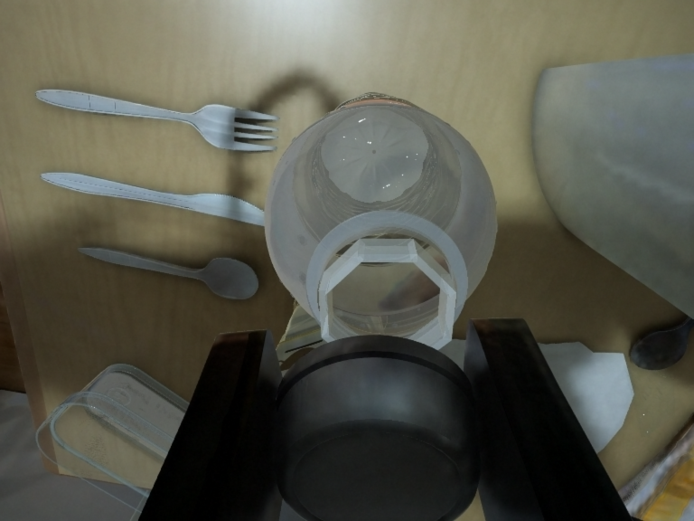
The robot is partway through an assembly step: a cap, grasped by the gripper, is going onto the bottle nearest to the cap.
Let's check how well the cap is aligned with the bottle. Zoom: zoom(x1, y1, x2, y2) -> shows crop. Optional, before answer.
zoom(180, 131, 570, 521)
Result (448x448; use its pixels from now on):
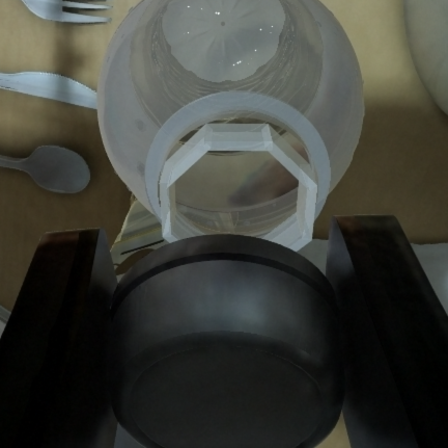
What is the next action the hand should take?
Swing the cap's back end 5.1° toward the viewer, pivoting on its leading end. Move the cap 2.4 mm to the right and 8.4 mm toward the viewer. Then guide it straight on.
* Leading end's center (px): [223, 323]
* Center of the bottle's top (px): [237, 212]
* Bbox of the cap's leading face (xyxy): [110, 233, 338, 393]
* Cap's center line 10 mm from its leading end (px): [224, 398]
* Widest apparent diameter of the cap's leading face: 228 px
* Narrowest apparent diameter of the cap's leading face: 159 px
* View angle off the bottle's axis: 32.2°
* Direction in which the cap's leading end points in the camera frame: [0.05, -0.48, 0.87]
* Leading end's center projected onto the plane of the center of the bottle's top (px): [222, 258]
